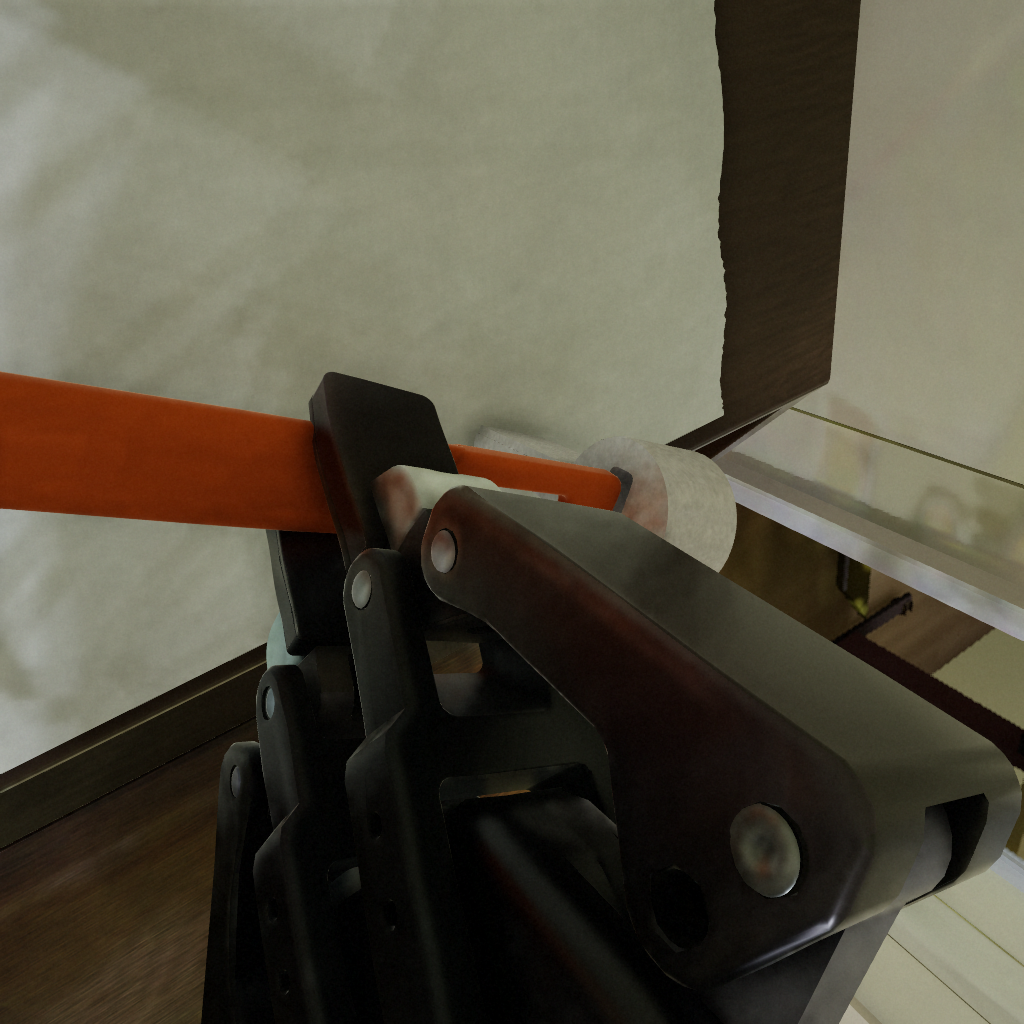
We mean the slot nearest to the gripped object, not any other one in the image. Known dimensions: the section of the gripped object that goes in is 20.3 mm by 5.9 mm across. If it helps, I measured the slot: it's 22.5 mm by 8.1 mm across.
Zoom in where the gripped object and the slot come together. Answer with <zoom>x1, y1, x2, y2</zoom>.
<zoom>540, 440, 700, 600</zoom>
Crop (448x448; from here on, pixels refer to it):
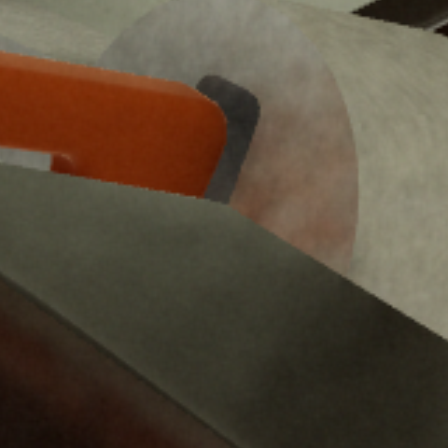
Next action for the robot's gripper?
Swing the gripped object's back end 3 degrees away from the camera, pivoting on its leading end. Roll it 5 degrees counterclockwise, as seen from its back end. Then slide it straight in.
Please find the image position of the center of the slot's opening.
x=189, y=207
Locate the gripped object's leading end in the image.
x=179, y=203
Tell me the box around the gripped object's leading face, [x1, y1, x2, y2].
[116, 91, 245, 314]
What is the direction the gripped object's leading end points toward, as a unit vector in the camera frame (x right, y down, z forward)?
[0.75, 0.07, 0.65]
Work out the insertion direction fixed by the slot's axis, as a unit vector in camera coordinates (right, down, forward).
[0.78, 0.09, 0.62]
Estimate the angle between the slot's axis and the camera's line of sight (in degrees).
45 degrees
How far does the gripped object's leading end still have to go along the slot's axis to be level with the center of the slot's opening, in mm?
1.2 mm
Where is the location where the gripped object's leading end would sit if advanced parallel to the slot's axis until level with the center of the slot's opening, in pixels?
x=189, y=204
